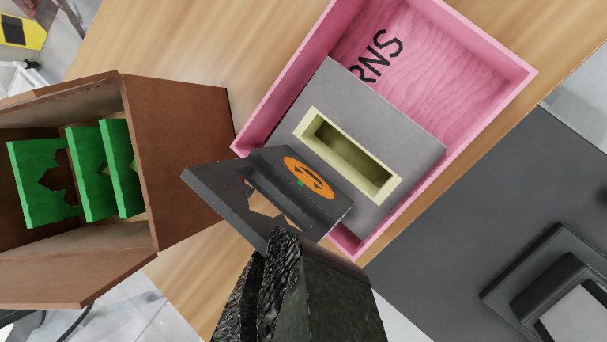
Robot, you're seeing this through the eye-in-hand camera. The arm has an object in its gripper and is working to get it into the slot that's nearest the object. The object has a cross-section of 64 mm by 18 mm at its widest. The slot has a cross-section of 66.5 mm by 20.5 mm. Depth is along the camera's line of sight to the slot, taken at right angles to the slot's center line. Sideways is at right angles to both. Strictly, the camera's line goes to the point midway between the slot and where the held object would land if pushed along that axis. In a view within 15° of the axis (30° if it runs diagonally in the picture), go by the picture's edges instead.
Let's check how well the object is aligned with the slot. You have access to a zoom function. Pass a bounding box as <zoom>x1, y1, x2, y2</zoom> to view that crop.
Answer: <zoom>170, 30, 450, 310</zoom>
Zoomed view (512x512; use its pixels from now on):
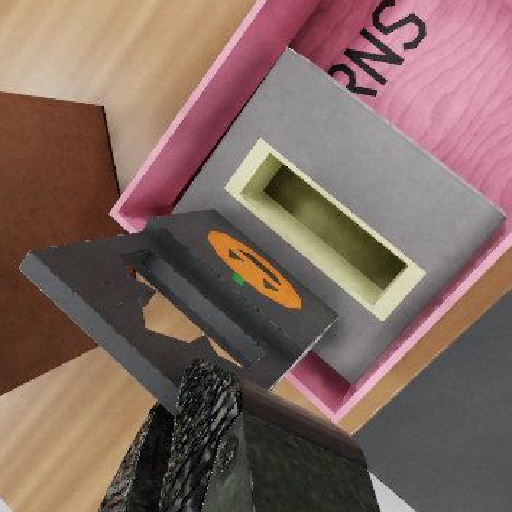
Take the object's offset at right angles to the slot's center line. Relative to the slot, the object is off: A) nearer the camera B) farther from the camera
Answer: B
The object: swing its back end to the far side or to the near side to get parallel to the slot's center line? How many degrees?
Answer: 0°
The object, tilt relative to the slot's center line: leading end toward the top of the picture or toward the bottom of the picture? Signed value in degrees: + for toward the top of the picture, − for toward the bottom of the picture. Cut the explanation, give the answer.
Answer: -1
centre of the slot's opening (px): (320, 228)
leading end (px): (261, 277)
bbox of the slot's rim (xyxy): [238, 152, 409, 307]
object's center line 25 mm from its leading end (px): (239, 288)
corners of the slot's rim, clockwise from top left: (269, 152), (409, 265), (372, 307), (238, 194)
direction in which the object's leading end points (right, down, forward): [0.34, -0.12, 0.93]
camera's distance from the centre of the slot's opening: 24.7 cm
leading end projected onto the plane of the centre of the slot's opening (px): (262, 277)
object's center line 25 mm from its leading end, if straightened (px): (239, 290)
